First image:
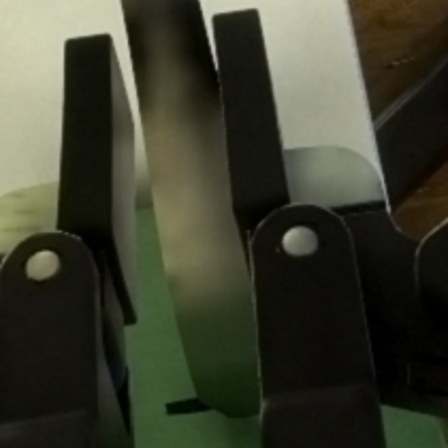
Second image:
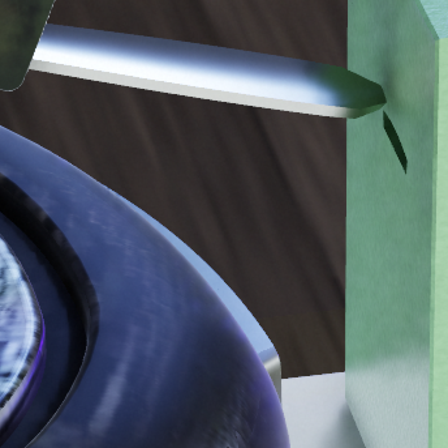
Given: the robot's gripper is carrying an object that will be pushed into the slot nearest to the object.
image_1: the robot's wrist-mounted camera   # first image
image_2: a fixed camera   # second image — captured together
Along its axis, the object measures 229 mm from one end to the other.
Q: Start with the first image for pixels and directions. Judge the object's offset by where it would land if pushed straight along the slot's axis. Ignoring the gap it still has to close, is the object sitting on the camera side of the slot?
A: Yes
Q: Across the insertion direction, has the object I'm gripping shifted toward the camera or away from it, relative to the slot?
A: It has shifted toward the camera.
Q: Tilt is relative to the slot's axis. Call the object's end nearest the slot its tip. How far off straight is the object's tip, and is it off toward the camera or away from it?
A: 15.0°, away from the camera
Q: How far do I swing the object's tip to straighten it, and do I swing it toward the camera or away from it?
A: 15.0°, toward the camera
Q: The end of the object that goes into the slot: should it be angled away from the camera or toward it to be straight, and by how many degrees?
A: Toward the camera, 15.0°
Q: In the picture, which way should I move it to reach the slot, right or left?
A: left
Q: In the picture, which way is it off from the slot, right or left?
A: right
